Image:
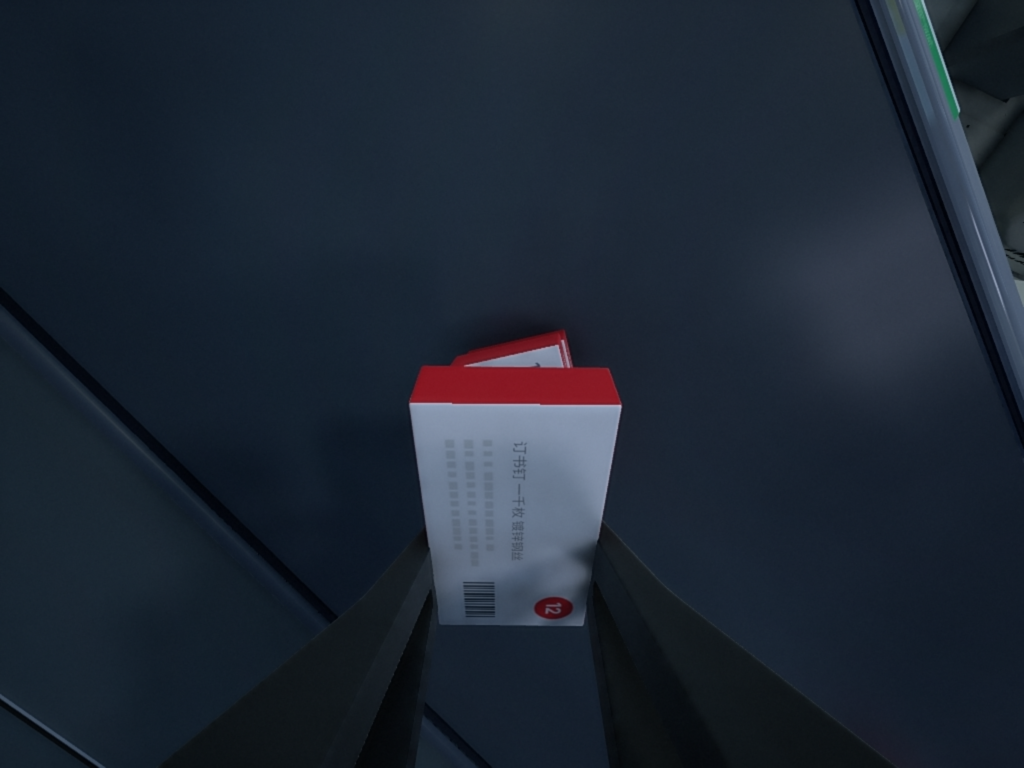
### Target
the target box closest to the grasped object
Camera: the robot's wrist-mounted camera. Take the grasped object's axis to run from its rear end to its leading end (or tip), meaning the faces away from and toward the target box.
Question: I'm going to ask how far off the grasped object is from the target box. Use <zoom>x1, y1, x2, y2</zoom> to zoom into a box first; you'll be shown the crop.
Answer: <zoom>120, 0, 740, 620</zoom>
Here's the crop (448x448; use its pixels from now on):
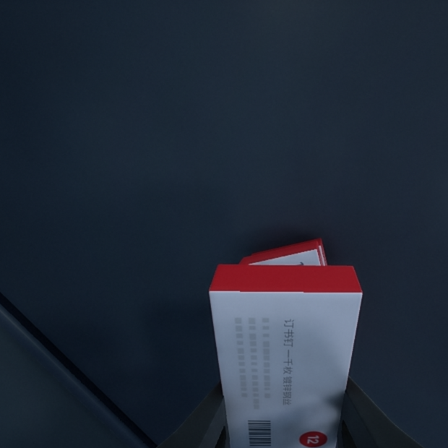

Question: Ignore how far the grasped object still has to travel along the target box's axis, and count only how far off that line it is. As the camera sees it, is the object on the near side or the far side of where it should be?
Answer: the near side

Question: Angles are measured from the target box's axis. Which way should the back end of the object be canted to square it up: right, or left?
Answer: It should be canted left.

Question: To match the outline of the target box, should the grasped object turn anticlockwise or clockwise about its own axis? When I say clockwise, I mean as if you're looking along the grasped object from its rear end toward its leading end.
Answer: Anticlockwise

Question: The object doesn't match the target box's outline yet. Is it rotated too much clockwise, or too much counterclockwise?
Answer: It's rotated too much clockwise.

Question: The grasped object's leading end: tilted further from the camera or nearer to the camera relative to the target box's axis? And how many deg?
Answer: Nearer, 9°

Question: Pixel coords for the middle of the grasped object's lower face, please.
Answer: (284, 354)

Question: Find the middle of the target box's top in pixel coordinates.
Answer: (295, 325)

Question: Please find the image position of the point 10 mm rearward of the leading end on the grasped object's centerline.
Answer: (283, 379)

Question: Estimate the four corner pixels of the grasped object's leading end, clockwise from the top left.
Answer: (217, 263), (353, 265), (330, 419), (235, 418)

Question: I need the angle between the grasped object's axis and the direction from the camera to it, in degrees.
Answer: 46°

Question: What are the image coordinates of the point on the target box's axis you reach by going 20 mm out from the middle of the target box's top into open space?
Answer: (290, 351)

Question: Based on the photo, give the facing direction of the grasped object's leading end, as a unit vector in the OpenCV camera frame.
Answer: [0.00, -0.53, 0.85]

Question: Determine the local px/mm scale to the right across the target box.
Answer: 2.2

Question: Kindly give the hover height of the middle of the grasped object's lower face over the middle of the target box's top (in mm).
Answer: 42 mm

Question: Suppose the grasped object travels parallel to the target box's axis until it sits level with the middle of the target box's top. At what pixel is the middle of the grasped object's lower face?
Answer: (295, 298)

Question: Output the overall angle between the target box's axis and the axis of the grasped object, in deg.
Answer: 12°
